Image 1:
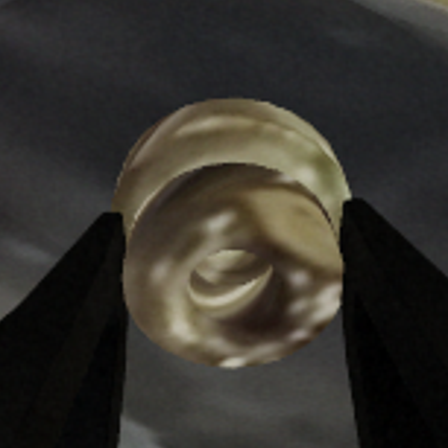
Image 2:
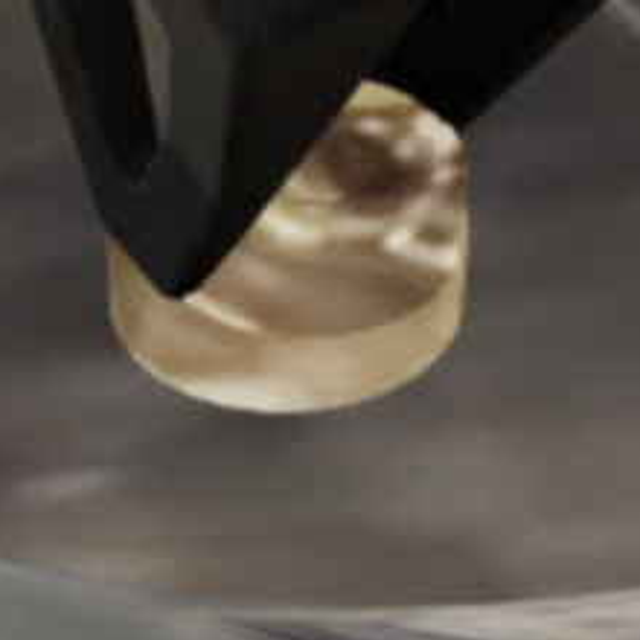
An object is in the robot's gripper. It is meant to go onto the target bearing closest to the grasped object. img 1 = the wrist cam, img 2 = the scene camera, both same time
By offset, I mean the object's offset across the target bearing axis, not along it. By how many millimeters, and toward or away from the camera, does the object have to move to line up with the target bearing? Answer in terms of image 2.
3.0 mm away from the camera.
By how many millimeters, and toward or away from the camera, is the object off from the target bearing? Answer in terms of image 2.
3.0 mm toward the camera.
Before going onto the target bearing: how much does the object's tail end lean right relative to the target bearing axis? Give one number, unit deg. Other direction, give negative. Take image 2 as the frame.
1
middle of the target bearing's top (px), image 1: (232, 232)
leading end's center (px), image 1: (232, 252)
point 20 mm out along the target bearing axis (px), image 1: (234, 304)
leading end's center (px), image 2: (305, 238)
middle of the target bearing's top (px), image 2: (285, 225)
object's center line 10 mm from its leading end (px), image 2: (307, 164)
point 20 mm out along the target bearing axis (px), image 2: (286, 73)
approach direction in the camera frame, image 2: [0.08, 0.71, 0.70]
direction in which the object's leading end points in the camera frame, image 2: [0.06, 0.71, 0.70]
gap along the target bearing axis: 0.5 mm
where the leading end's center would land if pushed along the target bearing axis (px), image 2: (305, 242)
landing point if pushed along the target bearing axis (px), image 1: (232, 251)
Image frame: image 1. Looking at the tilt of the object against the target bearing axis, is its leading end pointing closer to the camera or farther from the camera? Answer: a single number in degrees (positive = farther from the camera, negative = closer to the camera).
-1
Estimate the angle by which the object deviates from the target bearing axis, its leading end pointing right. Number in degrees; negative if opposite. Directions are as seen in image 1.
0
